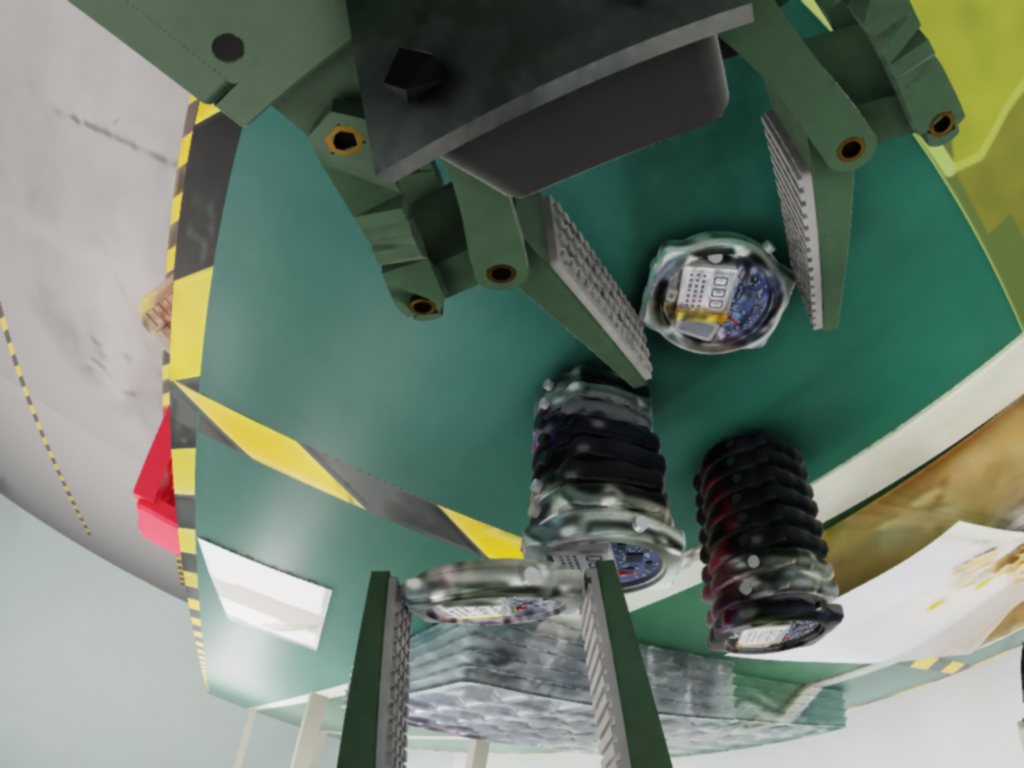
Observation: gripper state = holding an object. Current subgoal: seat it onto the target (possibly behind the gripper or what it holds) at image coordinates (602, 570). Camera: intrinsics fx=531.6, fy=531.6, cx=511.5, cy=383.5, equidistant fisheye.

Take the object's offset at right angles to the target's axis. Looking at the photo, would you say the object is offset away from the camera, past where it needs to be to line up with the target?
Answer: No
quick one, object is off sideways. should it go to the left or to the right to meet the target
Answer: to the right
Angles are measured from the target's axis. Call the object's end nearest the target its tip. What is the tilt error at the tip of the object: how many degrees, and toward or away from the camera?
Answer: 9° toward the camera
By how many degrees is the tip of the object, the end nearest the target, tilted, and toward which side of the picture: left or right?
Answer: 11° to the left
